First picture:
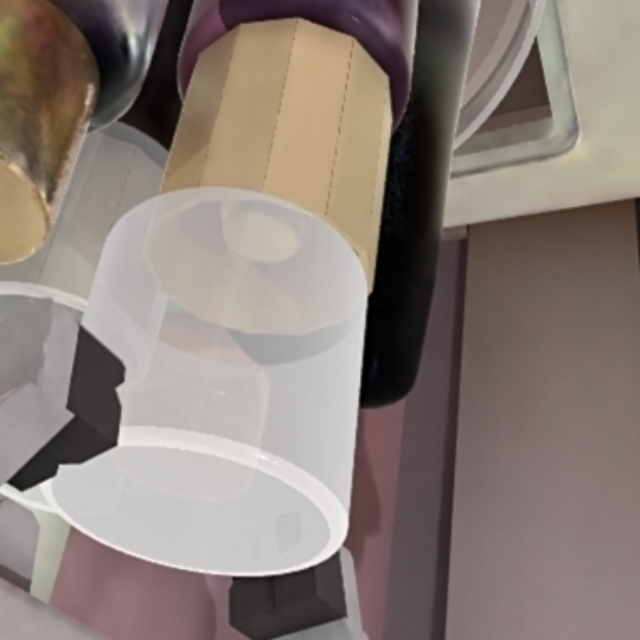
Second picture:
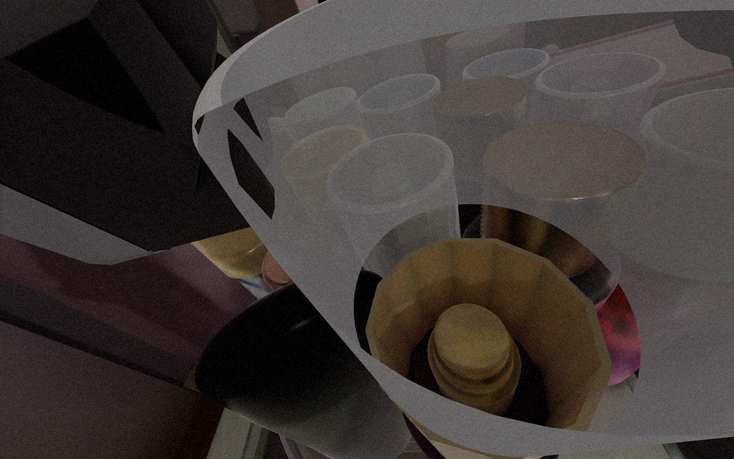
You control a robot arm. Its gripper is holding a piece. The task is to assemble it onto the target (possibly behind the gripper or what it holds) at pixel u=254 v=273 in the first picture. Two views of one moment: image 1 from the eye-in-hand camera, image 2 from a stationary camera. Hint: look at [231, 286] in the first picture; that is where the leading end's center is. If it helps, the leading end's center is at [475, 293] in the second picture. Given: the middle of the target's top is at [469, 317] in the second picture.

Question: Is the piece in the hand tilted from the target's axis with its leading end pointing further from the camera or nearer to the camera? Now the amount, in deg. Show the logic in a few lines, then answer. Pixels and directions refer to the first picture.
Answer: Leading end at [231, 286]
30 mm back along its center line: [203, 426]
If it were straight, that would be at [200, 433]
The difference has a component of 6.3 px nearer to the camera
At about 2.48 px/mm, that's 6.3 / 2.48 = 2.5 mm
Its back end leans asin(2.5 / 30) = 5° that way, so its leading end points further from the camera
=> Further, 5°

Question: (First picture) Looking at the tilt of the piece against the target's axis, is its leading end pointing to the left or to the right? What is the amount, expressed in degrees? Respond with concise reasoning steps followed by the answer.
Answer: Leading end at [231, 286]
30 mm back along its center line: [203, 426]
If it were straight, that would be at [200, 433]
The difference has a component of 2.2 px to the right
At about 6.05 px/mm, that's 2.2 / 6.05 = 0.4 mm
Its back end leans asin(0.4 / 30) = 1° that way, so its leading end points to the left
=> Left, 1°

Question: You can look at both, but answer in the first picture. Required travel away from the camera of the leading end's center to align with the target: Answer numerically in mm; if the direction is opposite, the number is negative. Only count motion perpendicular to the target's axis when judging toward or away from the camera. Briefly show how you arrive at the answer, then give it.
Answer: The first picture: leading end at [231, 286], target at [254, 273]
The second picture: leading end at [475, 293], target at [469, 317]
Let g be the gap along the axis, d the offset away from the first picture's camera, and s the offset to the right in the first picture
s ≈ -3.6 mm
In the first picture it looks 3.2 mm out along the axis: 0.81 g + 0.58 d + 0.01 s = 3.2
In the second picture it looks 1.0 mm across the axis (right is positive): -0.93 d - 0.36 s = 1.0
Solving: g = 3.8 mm, d = 0.3 mm
=> -0.3
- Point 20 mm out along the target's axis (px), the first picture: [235, 365]
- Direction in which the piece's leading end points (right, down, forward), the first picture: [0.18, -0.82, 0.54]
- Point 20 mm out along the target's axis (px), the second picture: [468, 256]
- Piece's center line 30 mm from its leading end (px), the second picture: [497, 168]
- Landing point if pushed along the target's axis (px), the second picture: [475, 302]
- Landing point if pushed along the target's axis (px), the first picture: [235, 270]

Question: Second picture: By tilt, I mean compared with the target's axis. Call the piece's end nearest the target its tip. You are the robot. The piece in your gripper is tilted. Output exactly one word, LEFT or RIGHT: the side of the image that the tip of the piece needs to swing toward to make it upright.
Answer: RIGHT

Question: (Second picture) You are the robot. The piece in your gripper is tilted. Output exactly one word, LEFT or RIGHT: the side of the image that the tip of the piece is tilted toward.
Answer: LEFT
